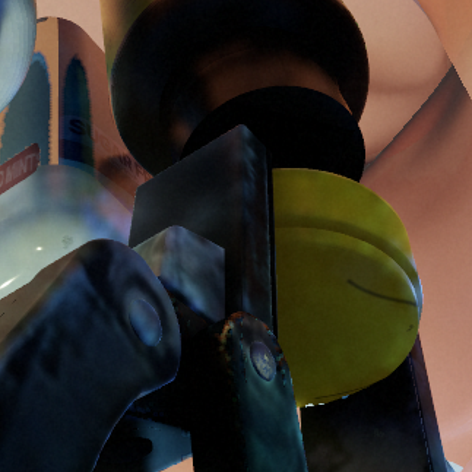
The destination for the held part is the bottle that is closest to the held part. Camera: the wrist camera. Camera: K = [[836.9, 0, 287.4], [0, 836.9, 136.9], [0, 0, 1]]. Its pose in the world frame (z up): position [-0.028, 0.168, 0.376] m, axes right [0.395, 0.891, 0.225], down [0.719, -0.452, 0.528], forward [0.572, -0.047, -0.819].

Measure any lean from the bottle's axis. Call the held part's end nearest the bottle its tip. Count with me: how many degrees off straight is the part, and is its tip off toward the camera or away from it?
2 degrees, toward the camera.

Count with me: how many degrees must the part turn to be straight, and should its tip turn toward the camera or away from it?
2 degrees, away from the camera.

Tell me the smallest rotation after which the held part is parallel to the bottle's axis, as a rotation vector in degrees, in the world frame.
[-13, 0, 0]

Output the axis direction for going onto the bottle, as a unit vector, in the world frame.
[0.00, 0.00, -1.00]

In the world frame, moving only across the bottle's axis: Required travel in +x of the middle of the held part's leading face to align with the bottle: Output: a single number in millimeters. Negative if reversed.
-11.2

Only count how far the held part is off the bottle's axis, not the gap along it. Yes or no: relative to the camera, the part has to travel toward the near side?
Yes

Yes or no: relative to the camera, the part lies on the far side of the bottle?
Yes

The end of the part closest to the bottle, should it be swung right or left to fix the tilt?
It should be swung left.

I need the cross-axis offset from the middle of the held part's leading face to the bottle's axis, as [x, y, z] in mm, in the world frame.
[-11.2, 4.6, 0.0]

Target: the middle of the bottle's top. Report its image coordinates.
(273, 170)

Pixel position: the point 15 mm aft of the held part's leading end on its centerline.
(290, 335)

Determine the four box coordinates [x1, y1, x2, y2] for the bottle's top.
[177, 85, 365, 246]

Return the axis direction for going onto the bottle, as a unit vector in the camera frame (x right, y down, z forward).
[-0.23, -0.53, 0.82]

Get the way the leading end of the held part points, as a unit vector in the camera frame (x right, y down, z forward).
[-0.03, -0.62, 0.79]

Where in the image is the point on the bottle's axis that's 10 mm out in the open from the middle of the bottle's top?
(286, 206)

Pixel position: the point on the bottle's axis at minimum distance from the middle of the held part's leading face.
(285, 202)

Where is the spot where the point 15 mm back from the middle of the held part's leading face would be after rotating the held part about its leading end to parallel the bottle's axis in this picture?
(310, 327)

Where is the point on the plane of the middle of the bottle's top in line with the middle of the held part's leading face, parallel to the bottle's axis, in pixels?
(275, 227)
